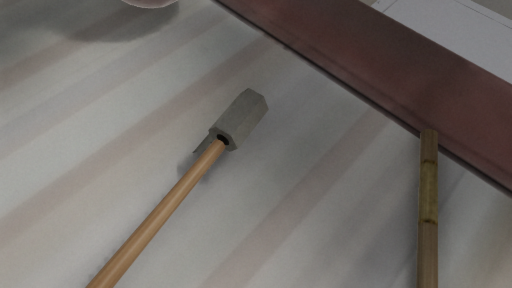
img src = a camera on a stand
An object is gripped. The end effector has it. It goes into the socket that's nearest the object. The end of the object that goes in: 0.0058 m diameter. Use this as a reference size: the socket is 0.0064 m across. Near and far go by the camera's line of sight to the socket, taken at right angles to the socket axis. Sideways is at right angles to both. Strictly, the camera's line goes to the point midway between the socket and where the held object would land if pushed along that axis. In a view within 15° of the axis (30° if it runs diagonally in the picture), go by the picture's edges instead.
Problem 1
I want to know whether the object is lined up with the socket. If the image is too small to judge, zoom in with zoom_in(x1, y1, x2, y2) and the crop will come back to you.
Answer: zoom_in(140, 110, 240, 210)
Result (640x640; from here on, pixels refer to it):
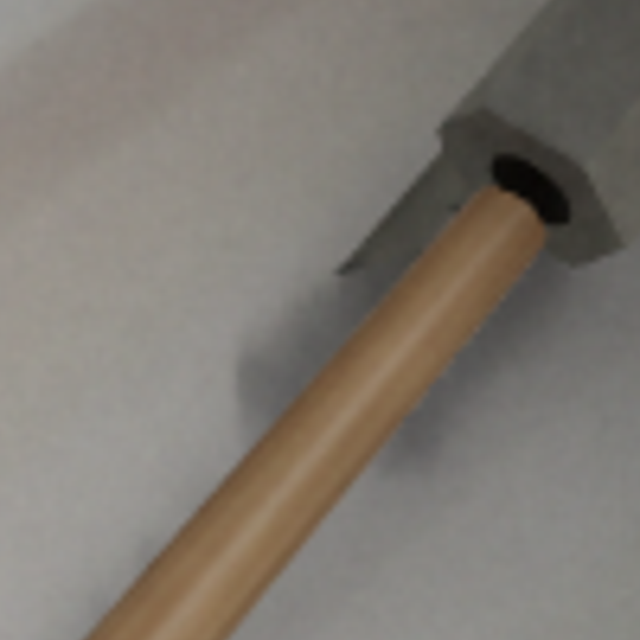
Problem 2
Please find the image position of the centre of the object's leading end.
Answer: (514, 214)
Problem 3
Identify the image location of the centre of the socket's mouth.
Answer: (530, 190)
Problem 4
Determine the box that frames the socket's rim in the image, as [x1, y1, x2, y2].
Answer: [489, 154, 570, 225]
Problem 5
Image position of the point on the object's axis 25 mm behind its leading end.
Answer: (278, 495)
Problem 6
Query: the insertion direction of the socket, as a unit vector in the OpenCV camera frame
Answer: [0.52, -0.70, 0.48]
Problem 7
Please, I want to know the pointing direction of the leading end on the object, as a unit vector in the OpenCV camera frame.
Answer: [0.51, -0.67, 0.54]
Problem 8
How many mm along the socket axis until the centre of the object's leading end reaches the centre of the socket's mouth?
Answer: 1 mm
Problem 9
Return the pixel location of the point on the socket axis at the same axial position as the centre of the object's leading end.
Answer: (518, 205)
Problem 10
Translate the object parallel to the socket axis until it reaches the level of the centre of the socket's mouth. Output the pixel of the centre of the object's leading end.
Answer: (526, 200)
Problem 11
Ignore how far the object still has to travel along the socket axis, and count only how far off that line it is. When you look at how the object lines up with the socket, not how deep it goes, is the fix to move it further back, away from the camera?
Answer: No
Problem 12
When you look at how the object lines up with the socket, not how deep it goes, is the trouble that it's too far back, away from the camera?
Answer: Yes
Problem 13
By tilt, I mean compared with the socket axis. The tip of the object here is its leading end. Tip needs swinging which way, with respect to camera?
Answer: Toward the camera.
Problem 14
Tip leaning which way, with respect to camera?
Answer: Away from the camera.
